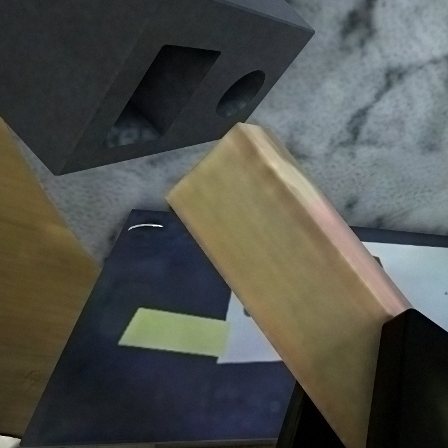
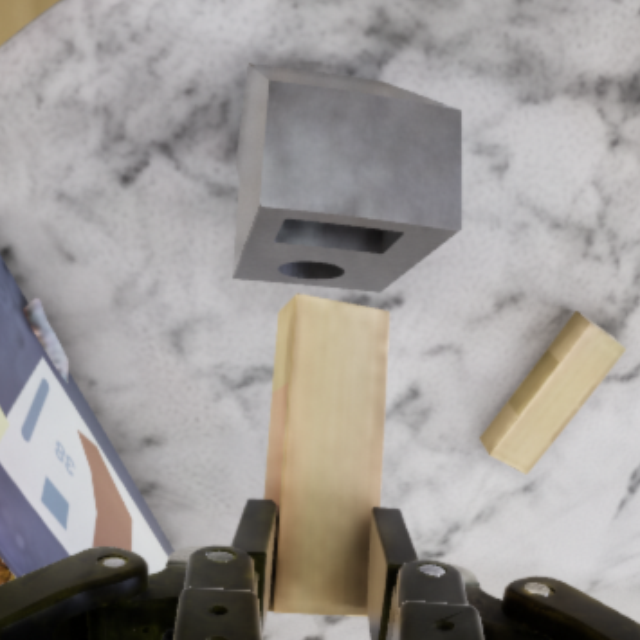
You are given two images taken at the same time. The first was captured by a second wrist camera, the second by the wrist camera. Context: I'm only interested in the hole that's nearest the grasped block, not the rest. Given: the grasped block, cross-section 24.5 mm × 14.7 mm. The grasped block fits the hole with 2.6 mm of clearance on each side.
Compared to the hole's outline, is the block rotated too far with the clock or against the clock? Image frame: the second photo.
with
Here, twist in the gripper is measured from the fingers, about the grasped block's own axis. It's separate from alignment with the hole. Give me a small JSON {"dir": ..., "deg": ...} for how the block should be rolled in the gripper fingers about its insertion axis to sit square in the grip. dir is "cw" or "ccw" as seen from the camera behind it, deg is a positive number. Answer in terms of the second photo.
{"dir": "ccw", "deg": 18}
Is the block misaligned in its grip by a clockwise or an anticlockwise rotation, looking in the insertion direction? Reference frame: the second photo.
Clockwise
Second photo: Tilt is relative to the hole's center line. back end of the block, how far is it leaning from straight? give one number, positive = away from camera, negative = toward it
-7°
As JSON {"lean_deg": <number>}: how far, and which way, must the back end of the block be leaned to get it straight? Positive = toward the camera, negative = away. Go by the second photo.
{"lean_deg": -7}
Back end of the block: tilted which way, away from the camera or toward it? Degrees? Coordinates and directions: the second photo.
Toward the camera, 7°
